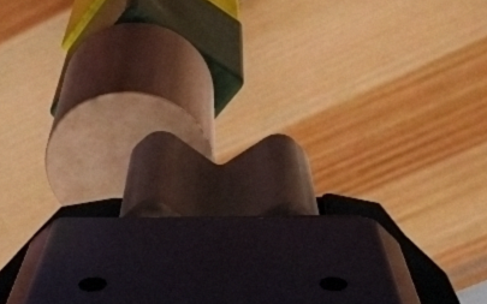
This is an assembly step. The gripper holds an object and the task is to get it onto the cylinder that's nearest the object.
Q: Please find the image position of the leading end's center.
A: [218, 212]
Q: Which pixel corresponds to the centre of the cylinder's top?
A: [130, 168]
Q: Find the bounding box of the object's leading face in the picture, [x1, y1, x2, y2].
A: [130, 129, 310, 290]
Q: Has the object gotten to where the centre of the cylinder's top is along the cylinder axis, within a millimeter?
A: No
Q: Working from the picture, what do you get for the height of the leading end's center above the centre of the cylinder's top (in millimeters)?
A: 22 mm
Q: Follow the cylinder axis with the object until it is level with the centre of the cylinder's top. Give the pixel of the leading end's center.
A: [218, 141]
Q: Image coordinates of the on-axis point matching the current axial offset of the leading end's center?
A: [119, 242]
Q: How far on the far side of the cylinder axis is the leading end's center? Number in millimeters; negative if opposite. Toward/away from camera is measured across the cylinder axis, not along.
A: -6
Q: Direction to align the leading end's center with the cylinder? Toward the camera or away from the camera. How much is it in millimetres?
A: Away, 6 mm
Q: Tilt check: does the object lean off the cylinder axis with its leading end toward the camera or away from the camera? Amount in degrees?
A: Away, 7°
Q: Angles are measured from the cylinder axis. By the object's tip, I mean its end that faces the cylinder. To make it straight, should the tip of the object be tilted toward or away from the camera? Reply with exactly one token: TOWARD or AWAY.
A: TOWARD
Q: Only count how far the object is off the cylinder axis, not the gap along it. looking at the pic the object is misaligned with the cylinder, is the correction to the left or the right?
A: to the left
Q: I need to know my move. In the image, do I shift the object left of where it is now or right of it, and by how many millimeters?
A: Left of it, 14 mm
